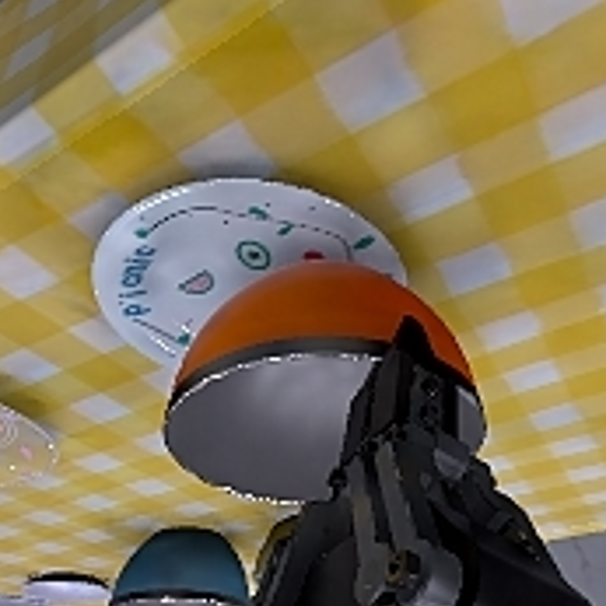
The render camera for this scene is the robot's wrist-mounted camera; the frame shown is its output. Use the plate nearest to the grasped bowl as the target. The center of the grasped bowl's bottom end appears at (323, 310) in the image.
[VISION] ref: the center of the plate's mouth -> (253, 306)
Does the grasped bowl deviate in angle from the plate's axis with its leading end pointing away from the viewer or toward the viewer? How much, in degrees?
0°
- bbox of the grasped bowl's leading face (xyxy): [247, 256, 399, 354]
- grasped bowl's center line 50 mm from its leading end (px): (325, 405)
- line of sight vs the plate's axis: 50°
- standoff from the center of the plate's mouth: 3.3 mm
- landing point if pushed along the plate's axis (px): (323, 304)
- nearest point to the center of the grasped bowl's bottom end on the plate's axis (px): (253, 311)
